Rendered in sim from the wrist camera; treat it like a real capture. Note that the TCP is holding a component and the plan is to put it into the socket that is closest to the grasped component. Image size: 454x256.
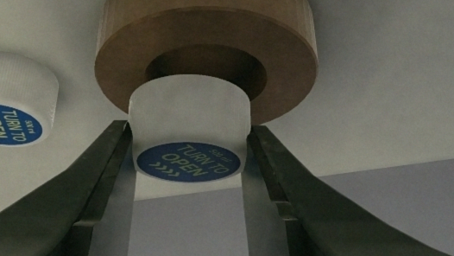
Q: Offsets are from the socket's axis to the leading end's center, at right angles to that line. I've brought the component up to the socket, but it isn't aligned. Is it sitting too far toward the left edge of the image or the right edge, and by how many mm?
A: The left edge, 3.9 mm
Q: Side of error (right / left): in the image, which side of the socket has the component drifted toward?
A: Left
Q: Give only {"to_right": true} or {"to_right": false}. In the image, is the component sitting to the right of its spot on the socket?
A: {"to_right": false}
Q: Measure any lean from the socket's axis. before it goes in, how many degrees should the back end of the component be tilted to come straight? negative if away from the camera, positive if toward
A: +2.8°
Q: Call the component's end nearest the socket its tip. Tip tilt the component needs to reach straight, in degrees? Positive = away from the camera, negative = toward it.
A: +2.8°
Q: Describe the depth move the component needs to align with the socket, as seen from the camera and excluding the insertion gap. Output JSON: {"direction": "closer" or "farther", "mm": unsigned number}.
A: {"direction": "closer", "mm": 2.2}
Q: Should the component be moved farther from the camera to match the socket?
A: No
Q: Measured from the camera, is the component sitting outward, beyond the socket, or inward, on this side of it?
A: Outward
